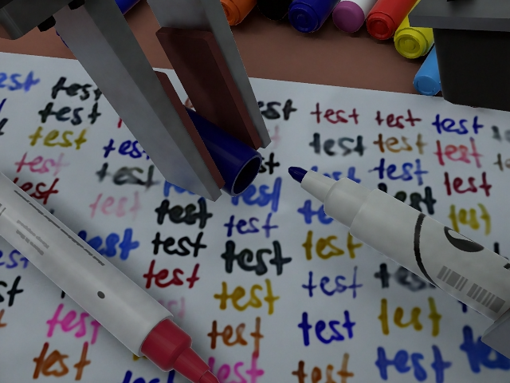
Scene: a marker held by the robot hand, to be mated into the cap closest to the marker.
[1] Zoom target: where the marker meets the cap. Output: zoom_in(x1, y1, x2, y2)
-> zoom_in(230, 110, 420, 300)
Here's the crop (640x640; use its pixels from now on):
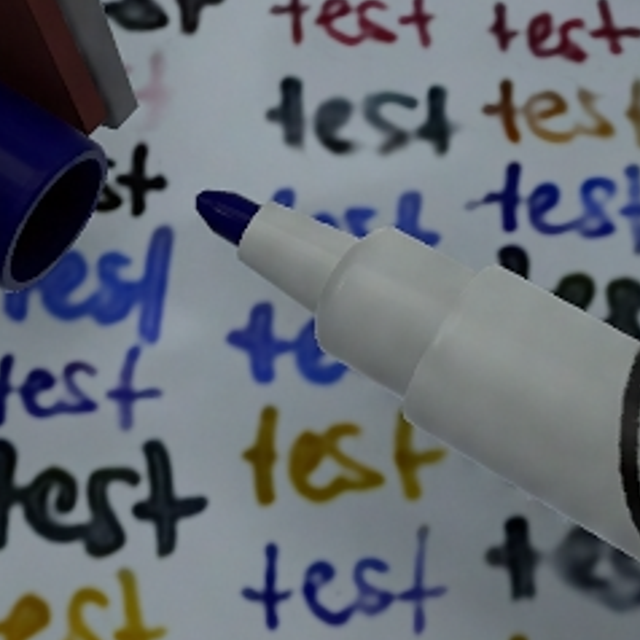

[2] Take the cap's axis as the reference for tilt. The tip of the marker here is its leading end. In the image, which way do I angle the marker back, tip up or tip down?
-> Tip up

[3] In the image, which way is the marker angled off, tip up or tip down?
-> Tip down

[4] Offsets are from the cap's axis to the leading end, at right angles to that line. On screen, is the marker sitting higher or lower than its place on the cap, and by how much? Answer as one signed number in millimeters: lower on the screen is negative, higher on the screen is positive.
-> +9 mm

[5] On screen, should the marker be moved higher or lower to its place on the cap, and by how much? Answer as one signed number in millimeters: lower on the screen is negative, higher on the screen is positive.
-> -9 mm

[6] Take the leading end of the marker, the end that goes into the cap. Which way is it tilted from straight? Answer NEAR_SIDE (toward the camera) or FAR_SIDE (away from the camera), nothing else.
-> FAR_SIDE
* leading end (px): [194, 195]
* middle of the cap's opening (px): [56, 221]
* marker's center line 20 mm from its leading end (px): [380, 302]
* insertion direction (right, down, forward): [-0.78, -0.54, 0.31]
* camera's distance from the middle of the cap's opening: 16.6 cm
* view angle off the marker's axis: 71°
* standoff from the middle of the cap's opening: 9 mm
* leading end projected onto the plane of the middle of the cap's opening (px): [116, 144]
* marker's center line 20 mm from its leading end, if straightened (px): [375, 313]
